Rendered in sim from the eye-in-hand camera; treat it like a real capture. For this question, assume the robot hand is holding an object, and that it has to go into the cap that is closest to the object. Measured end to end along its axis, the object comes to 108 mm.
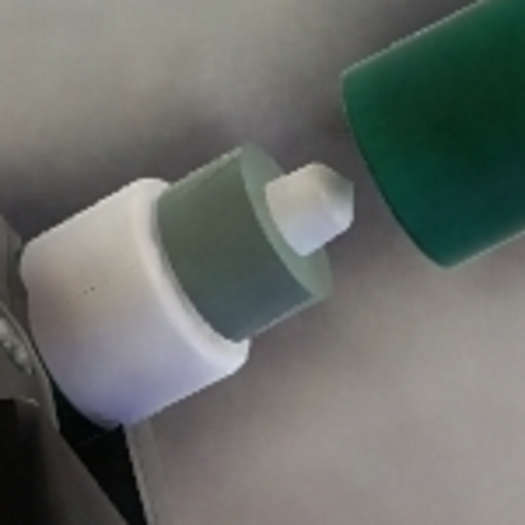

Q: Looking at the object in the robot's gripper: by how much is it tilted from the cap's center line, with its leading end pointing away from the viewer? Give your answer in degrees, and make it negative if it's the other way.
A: 0
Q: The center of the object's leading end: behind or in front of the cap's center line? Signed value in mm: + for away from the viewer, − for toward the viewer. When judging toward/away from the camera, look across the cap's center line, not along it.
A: -2
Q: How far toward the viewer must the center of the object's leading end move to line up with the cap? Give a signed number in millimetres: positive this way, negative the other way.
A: -2
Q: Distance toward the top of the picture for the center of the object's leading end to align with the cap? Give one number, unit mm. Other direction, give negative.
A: -1
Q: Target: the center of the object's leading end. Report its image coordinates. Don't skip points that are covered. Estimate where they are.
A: [353, 183]
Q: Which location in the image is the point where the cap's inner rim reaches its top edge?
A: [348, 78]
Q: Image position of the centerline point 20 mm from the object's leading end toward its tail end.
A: [159, 287]
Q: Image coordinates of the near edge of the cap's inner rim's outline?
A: [374, 180]
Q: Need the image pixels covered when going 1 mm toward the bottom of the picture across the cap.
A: 12.2
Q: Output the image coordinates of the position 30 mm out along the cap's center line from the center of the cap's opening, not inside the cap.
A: [106, 315]
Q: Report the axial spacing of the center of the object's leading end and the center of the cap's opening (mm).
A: 3
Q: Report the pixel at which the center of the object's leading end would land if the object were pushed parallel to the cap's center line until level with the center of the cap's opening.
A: [387, 165]
